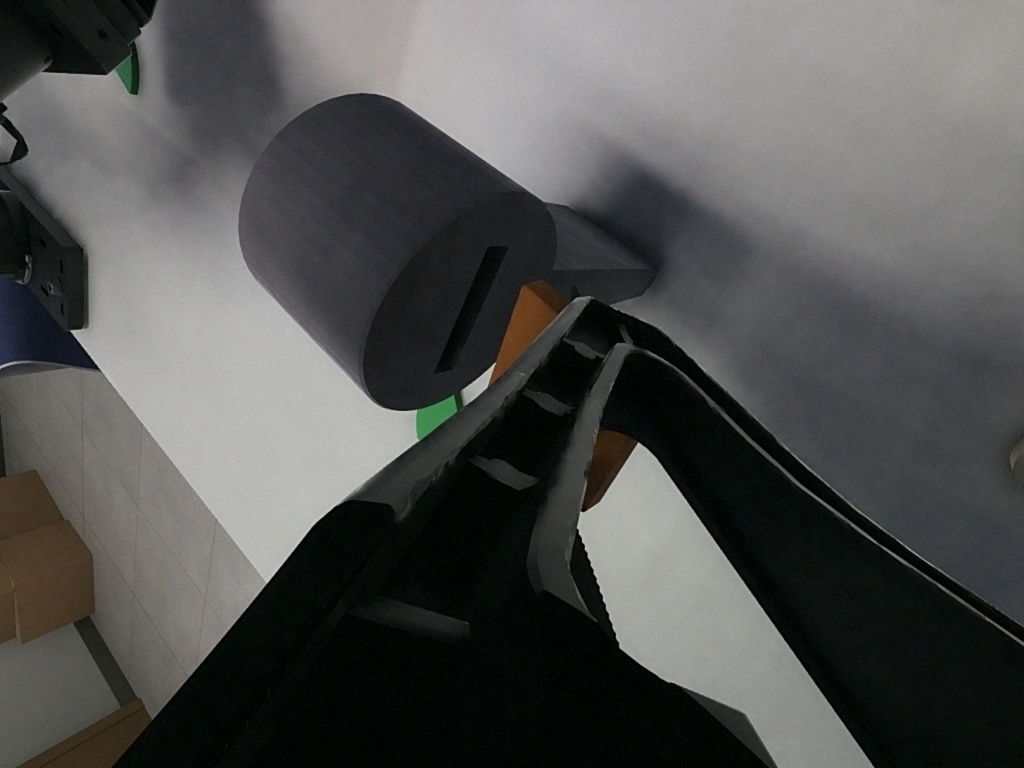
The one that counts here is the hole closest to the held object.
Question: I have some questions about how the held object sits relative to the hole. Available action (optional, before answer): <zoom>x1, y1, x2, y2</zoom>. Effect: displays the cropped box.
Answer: <zoom>260, 140, 640, 520</zoom>
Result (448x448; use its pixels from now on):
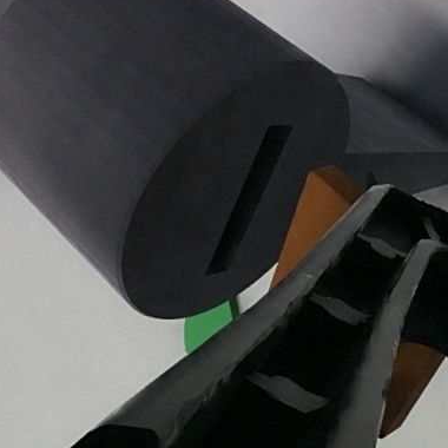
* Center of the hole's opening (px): (246, 204)
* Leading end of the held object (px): (293, 243)
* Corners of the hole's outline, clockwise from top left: (268, 125), (293, 124), (228, 270), (203, 276)
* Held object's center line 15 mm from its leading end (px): (368, 316)
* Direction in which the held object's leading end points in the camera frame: [-0.64, -0.64, 0.43]
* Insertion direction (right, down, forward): [-0.69, -0.62, 0.37]
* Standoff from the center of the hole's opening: 13.2 mm
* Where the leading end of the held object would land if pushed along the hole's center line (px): (229, 188)
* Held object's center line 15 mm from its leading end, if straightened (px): (374, 312)
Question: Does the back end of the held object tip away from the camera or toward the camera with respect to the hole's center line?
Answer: Toward
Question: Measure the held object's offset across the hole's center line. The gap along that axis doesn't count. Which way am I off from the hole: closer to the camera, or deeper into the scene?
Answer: Closer to the camera.
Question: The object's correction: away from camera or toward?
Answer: Away from the camera.
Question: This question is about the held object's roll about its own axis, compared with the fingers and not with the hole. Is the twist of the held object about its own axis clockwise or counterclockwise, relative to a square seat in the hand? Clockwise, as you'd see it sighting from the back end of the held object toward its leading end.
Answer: Counterclockwise
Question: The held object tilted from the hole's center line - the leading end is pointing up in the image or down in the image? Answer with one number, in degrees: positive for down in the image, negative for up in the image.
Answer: -3
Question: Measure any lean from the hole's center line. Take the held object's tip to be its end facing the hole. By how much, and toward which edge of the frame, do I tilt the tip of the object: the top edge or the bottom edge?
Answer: 3° toward the bottom edge
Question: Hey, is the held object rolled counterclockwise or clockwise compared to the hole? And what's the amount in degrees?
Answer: 12 deg counterclockwise
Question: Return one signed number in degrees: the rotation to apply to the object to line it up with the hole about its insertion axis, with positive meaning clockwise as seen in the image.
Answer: 12
